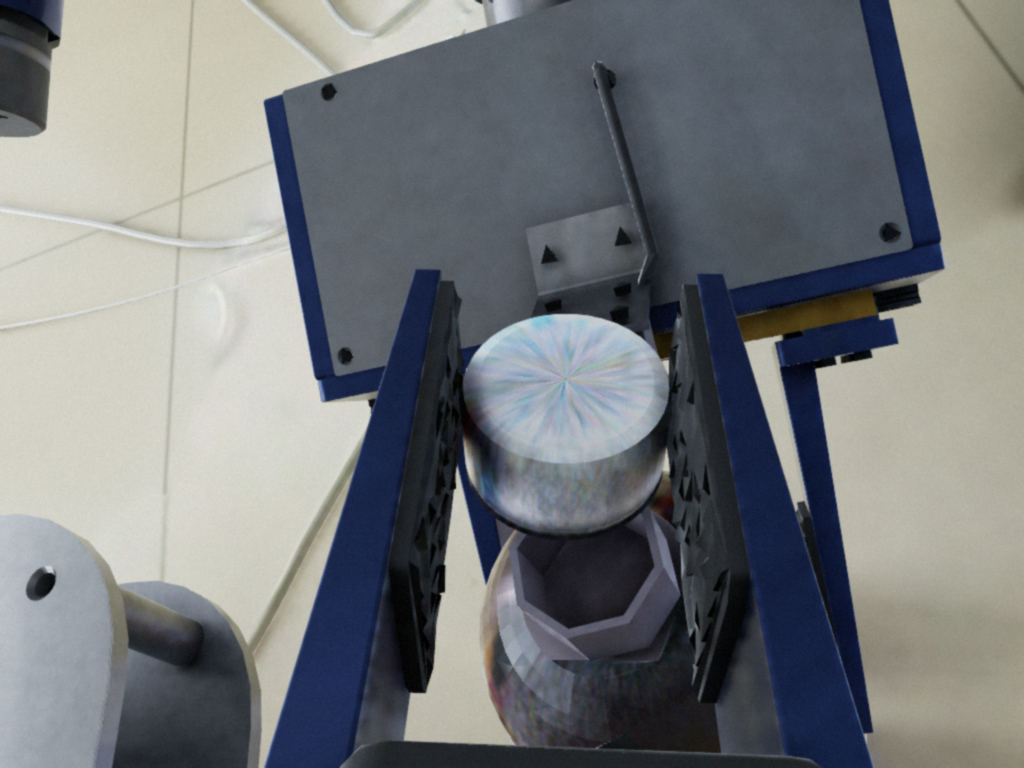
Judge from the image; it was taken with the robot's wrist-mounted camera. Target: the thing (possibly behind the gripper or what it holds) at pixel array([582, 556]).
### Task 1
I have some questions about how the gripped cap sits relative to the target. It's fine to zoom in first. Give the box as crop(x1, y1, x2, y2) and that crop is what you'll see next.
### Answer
crop(360, 230, 880, 750)
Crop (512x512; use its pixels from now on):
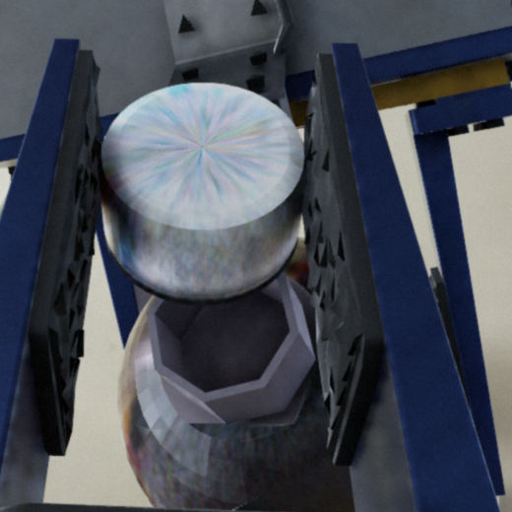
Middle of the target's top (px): (219, 321)
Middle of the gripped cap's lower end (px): (200, 223)
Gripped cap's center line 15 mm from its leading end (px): (201, 161)
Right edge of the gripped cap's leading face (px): (298, 226)
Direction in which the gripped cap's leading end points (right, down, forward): [0.04, 0.69, 0.73]
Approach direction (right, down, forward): [0.32, 0.49, 0.81]
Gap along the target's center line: 9.8 mm
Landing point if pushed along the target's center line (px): (216, 247)
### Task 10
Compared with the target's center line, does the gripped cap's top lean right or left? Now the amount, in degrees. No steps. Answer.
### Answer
Right, 16.0°
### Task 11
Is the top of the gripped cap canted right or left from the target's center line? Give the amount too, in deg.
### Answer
Right, 16.0°
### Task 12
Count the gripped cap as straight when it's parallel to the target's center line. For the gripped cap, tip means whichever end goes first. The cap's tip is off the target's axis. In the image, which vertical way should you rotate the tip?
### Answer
Up
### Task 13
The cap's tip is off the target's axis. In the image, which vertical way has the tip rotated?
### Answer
Down
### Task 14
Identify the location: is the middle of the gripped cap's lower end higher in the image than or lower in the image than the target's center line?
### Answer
Higher
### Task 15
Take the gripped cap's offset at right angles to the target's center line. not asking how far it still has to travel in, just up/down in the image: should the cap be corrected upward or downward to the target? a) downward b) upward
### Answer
a
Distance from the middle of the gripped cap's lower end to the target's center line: 13.5 mm
